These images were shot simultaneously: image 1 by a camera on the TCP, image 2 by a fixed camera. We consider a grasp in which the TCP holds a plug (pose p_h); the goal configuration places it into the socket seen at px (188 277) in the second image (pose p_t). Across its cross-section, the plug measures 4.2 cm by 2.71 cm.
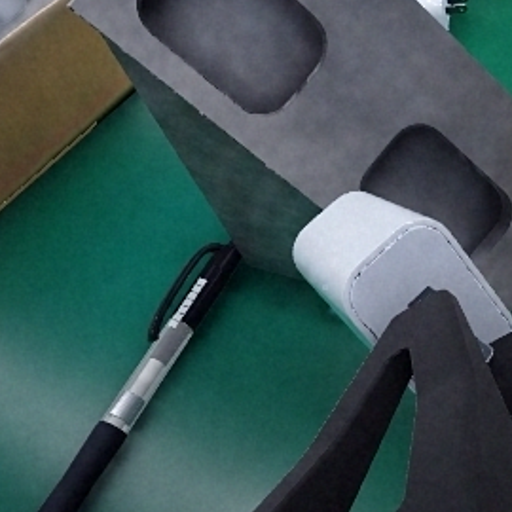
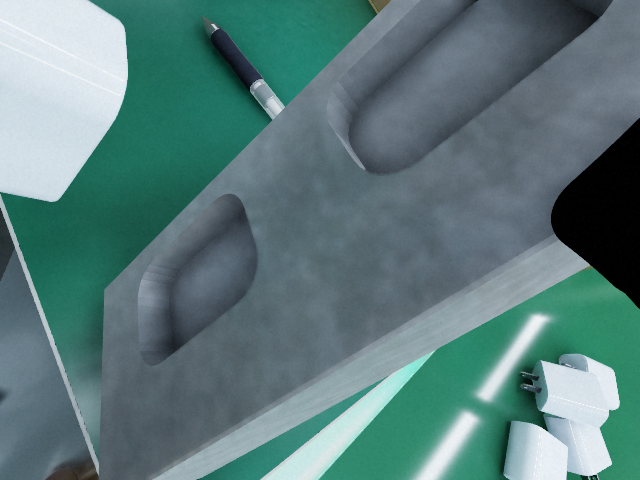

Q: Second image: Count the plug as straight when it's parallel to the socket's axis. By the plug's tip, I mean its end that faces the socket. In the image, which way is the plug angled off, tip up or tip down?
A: Tip up
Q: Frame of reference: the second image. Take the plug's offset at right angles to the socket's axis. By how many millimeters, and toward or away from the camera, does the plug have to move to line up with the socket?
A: 13.1 mm toward the camera.
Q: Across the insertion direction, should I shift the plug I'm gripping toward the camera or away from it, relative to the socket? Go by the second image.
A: I should shift it toward the camera.
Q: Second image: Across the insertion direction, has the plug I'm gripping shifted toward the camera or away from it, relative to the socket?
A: It has shifted away from the camera.
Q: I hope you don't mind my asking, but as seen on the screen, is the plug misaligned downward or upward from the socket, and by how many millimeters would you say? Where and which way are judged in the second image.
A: Upward, 26.9 mm
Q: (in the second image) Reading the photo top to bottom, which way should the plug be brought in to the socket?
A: Toward the bottom
